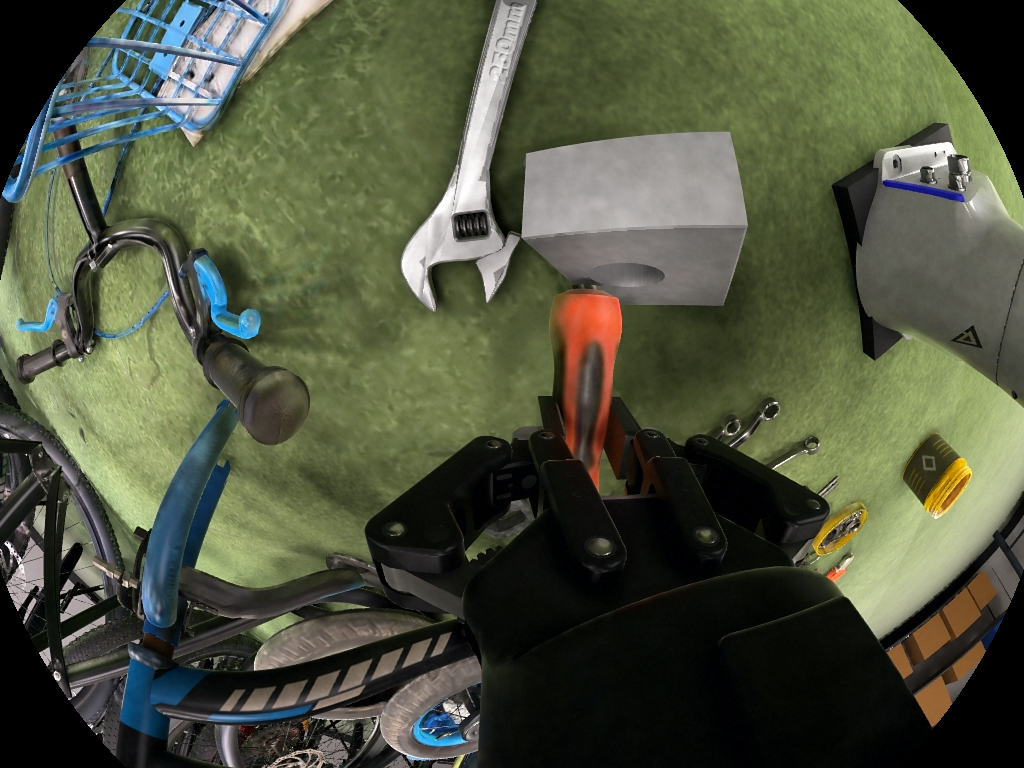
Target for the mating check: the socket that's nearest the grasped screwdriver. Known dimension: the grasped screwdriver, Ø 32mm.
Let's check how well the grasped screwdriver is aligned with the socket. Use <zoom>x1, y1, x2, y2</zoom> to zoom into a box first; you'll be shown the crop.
<zoom>430, 170, 770, 510</zoom>
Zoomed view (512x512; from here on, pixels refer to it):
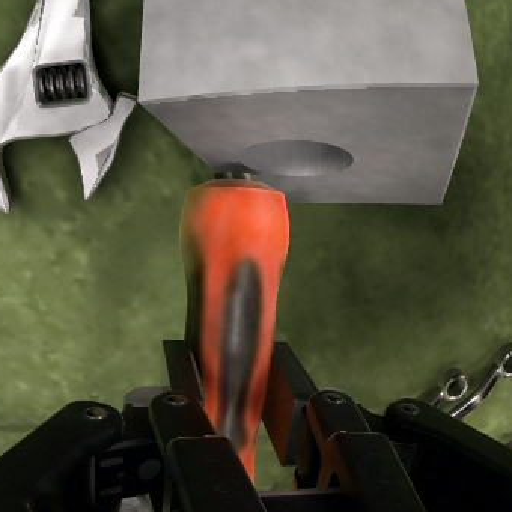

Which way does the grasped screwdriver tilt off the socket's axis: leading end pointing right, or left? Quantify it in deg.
0 deg

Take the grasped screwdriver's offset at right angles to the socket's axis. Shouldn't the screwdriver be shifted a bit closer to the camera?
Yes

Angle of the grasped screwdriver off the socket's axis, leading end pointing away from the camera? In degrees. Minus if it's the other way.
-8

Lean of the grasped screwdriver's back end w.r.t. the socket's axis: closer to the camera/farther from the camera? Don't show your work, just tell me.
Farther
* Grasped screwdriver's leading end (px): (235, 175)
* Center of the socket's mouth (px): (295, 159)
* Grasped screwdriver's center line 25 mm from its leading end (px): (233, 260)
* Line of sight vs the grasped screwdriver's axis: 82 deg
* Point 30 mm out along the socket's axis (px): (294, 263)
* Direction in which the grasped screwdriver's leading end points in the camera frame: [0.03, -0.99, -0.13]
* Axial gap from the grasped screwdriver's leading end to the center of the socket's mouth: 4.4 mm
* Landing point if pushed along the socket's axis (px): (236, 161)
